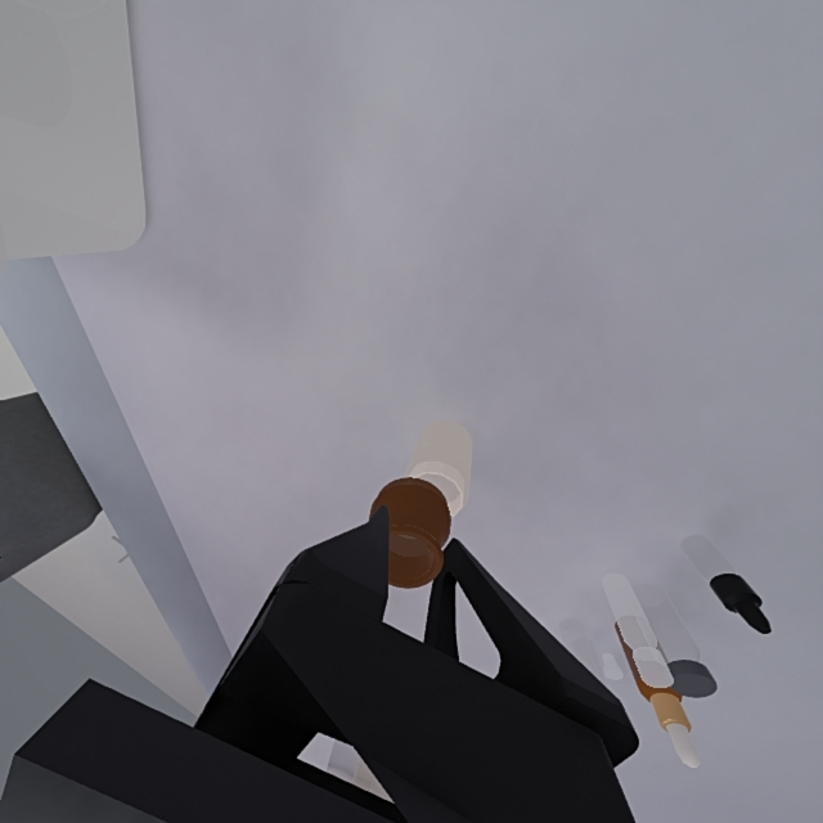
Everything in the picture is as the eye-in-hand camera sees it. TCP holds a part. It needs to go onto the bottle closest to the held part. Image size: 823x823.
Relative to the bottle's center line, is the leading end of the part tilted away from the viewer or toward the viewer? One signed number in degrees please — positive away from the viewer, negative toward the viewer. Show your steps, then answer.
Leading end at (411, 509)
30 mm back along its center line: (404, 553)
If it were straight, that would be at (397, 555)
The difference has a component of 4.3 px toward the viewer
At about 1.62 px/mm, that's 4.3 / 1.62 = 2.7 mm
Its tail end leans asin(2.7 / 30) = 5° that way, so its leading end points away from the viewer
Answer: +5
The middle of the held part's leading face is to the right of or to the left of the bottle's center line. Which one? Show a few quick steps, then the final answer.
Leading end at (411, 509), bottle at (433, 496)
Gap along the axis ≈ 18.1 mm
Pushed straight on, it lands at (418, 488)
Its miss has a component of 16.8 px to the left
Scale that way ≈ 1.74 px/mm
Offset = 16.8 / 1.74 = 9.7 mm
Answer: Left
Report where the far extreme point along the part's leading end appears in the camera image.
(404, 537)
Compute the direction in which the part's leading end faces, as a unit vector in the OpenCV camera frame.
[0.10, -0.33, 0.94]
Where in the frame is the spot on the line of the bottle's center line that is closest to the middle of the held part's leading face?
(428, 518)
